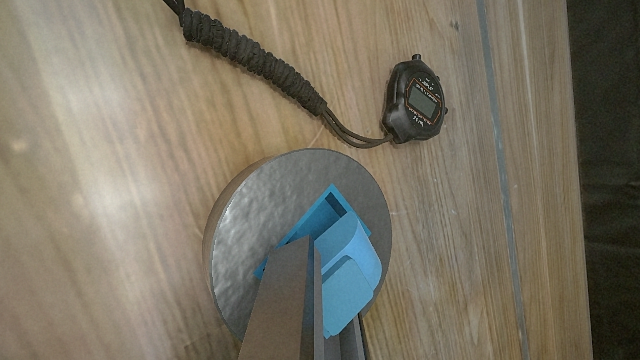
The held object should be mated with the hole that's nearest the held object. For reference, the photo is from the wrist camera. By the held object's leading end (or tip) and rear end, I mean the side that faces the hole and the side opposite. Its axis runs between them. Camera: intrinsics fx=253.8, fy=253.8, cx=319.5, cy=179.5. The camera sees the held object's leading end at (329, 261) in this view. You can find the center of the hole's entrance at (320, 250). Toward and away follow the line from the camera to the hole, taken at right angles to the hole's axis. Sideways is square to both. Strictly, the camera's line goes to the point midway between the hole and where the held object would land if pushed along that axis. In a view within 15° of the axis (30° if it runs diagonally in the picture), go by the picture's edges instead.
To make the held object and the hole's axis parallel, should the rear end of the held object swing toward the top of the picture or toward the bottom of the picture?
up
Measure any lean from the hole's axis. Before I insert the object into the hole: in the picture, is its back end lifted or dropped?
Dropped
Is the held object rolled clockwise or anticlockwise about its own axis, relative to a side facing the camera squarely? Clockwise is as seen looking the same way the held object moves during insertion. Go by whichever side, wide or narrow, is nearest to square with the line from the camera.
clockwise
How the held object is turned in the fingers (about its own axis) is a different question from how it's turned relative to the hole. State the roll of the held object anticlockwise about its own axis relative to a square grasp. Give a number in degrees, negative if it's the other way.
-1
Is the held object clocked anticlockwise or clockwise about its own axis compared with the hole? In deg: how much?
clockwise, 7 degrees
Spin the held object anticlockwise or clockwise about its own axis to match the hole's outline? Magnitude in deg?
anticlockwise, 7 degrees
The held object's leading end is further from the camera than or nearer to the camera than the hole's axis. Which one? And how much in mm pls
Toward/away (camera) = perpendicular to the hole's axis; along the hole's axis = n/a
further, 3.0 mm
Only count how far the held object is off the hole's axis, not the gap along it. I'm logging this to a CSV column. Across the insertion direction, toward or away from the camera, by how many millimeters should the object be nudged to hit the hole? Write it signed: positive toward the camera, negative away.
3.0
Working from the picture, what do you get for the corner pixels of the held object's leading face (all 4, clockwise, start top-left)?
(276, 273), (349, 210), (372, 251), (308, 313)
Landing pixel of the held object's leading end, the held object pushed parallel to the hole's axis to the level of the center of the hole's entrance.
(321, 257)
